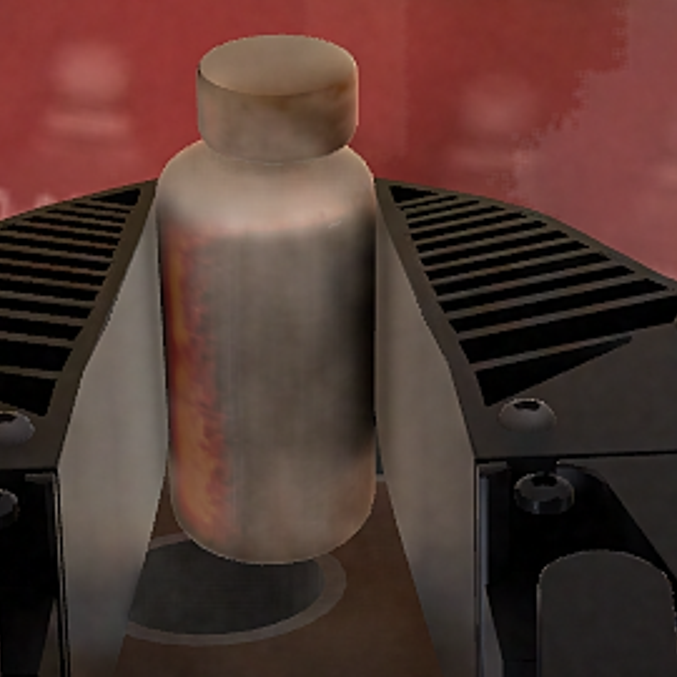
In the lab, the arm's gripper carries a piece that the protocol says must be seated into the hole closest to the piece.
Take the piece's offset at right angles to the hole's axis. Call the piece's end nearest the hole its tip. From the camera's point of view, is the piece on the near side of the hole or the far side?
The far side.
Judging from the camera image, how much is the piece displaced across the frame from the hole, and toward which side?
5.9 mm toward the right
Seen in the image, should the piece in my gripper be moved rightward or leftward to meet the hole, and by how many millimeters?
Leftward, 5.9 mm
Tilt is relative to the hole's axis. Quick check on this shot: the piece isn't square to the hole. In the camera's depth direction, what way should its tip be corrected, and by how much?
Toward the camera, 14°
